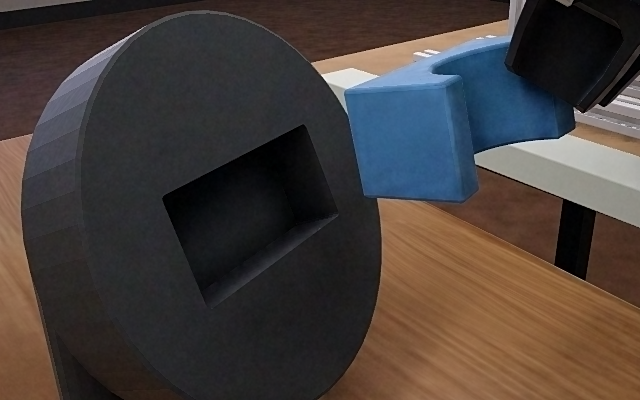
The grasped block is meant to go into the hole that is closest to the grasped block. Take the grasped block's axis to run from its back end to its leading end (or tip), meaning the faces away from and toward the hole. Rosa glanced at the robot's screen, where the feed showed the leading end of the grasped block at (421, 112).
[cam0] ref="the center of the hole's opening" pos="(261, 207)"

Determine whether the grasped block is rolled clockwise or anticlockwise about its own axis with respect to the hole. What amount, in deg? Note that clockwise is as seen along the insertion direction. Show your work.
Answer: Across its leading end, its midline runs from (411, 62) to (431, 160)
Matched to the hole, that would run from (410, 63) to (432, 159)
So it's rolled about 2° clockwise
So: 2° clockwise

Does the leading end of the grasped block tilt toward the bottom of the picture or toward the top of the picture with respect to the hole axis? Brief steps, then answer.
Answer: Leading end at (421, 112)
30 mm back along its center line: (514, 105)
If it were straight, that would be at (517, 81)
The difference has a component of 22.4 px toward the bottom of the picture
At about 3.85 px/mm, that's 22.4 / 3.85 = 5.8 mm
Its back end leans asin(5.8 / 30) = 11° that way, so its leading end points toward the top of the picture
So: up

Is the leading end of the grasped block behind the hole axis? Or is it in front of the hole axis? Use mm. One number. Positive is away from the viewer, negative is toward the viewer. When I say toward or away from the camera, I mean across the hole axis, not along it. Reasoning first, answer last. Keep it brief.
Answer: Leading end at (421, 112), hole at (261, 207)
Gap along the axis ≈ 37.9 mm
Pushed straight in, it lands at (322, 144)
Its miss has a component of 76.0 px away from the viewer
Scale that way ≈ 2.14 px/mm
Offset = 76.0 / 2.14 = 35.5 mm
So: 35.5

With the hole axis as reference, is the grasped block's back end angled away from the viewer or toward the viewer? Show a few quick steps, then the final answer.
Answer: If it were straight, the grasped block would be seen about 61° from end-on
It's seen about 52° from end-on
Its back end leans 61 - 52 = 9° toward the viewer, so its leading end points away from the viewer
So: toward

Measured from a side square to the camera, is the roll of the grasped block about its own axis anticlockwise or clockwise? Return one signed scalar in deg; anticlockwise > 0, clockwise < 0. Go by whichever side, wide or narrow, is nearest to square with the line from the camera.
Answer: 14

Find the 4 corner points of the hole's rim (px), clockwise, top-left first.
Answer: (157, 198), (304, 123), (341, 213), (209, 311)

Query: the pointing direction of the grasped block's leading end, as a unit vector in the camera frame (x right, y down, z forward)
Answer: [-0.70, -0.03, 0.72]

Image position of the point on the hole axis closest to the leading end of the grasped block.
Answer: (367, 179)
